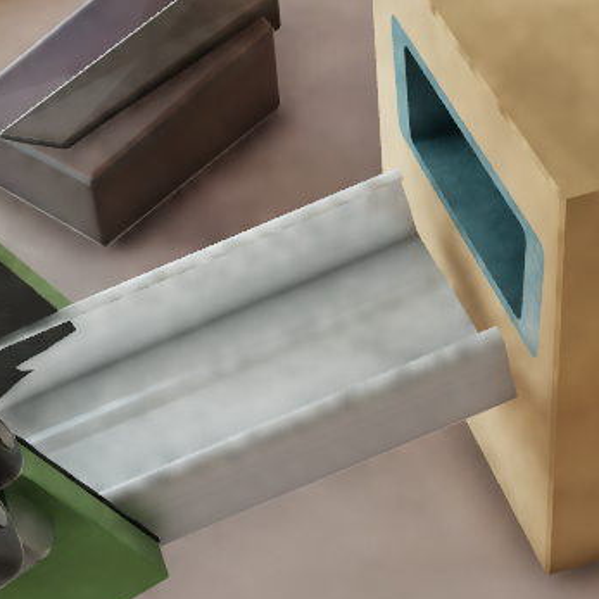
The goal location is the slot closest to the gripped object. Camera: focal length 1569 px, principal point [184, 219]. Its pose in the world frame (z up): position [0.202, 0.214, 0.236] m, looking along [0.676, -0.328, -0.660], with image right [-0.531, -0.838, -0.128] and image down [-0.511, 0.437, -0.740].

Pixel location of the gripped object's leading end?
[455, 279]
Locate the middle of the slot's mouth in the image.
[461, 179]
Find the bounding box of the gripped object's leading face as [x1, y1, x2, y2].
[395, 164, 522, 407]
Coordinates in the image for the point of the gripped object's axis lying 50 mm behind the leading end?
[184, 393]
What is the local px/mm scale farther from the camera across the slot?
1.6
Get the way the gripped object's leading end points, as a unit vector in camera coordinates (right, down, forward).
[0.92, -0.39, -0.01]
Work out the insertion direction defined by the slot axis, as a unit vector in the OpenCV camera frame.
[0.96, -0.25, 0.10]
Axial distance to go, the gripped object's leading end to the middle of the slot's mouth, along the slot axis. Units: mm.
4.5 mm
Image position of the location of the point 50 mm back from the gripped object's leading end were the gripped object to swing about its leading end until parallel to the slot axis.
[172, 356]
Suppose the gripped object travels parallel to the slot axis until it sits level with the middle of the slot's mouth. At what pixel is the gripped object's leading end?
[480, 272]
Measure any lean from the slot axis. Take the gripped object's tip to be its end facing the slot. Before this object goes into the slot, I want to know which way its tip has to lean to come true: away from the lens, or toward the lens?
Away from the lens
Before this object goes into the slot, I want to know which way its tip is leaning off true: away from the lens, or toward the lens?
Toward the lens
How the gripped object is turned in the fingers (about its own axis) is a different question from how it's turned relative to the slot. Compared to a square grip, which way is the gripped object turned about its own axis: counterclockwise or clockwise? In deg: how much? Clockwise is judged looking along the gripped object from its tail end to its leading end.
counterclockwise, 3°
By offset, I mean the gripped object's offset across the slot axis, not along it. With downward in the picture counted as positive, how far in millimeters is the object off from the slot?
+16.1 mm
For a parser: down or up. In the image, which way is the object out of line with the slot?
down
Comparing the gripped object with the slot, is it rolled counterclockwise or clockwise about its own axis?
counterclockwise
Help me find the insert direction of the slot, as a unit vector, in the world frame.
[-0.31, -0.95, 0.00]
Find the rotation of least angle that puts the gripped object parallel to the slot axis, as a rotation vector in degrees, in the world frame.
[10, -3, -1]
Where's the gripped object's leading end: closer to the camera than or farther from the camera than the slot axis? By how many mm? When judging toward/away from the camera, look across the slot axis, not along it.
farther, 4.1 mm
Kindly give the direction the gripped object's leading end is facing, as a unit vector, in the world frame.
[-0.30, -0.94, 0.17]
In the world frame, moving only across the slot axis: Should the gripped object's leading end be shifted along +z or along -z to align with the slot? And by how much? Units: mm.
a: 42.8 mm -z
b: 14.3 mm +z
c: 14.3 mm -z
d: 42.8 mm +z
b
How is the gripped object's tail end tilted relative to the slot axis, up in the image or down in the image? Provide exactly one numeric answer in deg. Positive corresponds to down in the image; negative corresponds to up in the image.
8
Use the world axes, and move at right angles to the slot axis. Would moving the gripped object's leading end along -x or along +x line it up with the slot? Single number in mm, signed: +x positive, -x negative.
7.9
